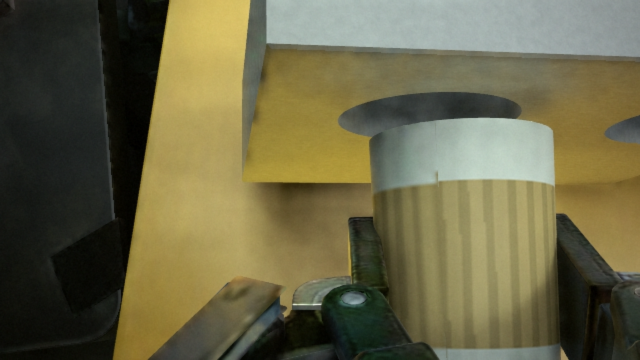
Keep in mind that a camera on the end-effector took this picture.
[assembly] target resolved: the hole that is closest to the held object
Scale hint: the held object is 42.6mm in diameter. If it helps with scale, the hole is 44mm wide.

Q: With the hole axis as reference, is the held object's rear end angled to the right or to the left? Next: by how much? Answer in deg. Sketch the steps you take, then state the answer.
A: Leading end at (458, 139)
30 mm back along its center line: (464, 266)
If it were straight, that would be at (465, 266)
The difference has a component of 1.0 px to the left
At about 4.42 px/mm, that's 1.0 / 4.42 = 0.2 mm
Its rear end leans asin(0.2 / 30) = 0° that way
=> 0°
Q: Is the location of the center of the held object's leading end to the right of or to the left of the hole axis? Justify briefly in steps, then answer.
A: Leading end at (458, 139), hole at (427, 118)
Gap along the axis ≈ 6.0 mm
Pushed straight in, it lands at (457, 114)
Its miss has a component of 29.6 px to the right
Scale that way ≈ 4.2 px/mm
Offset = 29.6 / 4.2 = 7.0 mm
=> right
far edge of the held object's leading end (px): (457, 155)
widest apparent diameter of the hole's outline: 184 px
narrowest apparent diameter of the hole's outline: 46 px
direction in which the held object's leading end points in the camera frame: [-0.01, -0.99, 0.15]
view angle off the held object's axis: 78°
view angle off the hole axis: 75°
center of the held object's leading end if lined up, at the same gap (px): (428, 142)
